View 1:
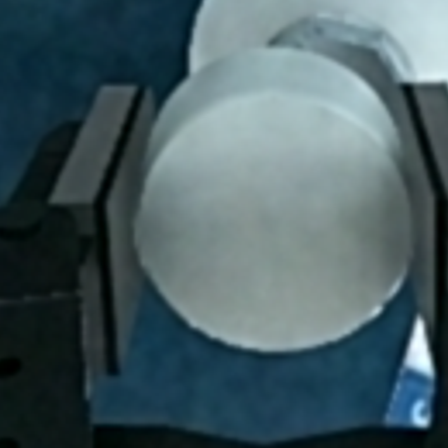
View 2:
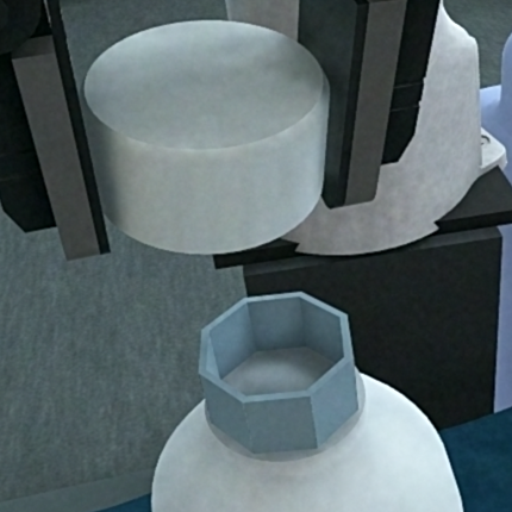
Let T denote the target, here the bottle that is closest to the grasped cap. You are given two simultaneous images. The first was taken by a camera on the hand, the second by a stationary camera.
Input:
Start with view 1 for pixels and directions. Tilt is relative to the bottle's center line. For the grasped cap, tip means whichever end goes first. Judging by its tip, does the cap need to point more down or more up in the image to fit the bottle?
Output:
down

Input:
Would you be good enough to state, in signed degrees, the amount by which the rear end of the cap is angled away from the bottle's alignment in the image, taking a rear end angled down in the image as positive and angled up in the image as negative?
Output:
+10°

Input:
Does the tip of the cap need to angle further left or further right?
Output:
Further right

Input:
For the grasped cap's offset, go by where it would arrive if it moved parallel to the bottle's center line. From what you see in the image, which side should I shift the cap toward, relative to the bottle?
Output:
The right

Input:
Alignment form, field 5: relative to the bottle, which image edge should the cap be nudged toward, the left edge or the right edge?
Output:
Right edge

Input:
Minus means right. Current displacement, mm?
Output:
5.6 mm
